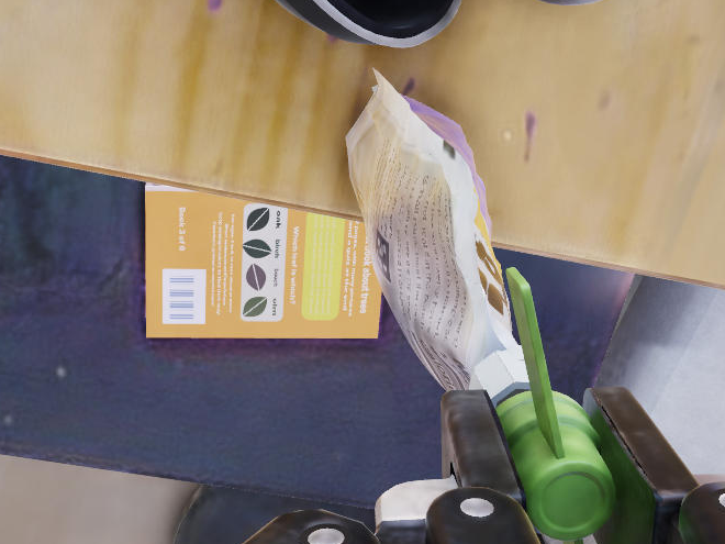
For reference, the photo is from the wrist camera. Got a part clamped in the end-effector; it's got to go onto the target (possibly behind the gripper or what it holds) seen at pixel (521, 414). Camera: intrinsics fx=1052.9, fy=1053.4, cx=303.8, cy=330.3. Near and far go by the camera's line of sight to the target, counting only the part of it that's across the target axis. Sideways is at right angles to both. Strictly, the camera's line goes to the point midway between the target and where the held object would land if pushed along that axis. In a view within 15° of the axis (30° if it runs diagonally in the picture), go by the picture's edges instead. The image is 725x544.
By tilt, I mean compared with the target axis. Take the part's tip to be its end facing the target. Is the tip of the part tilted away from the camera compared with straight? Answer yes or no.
yes
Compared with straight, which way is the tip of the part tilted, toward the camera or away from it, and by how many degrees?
Away from the camera, 3.6°
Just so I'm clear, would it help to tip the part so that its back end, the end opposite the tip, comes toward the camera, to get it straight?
No
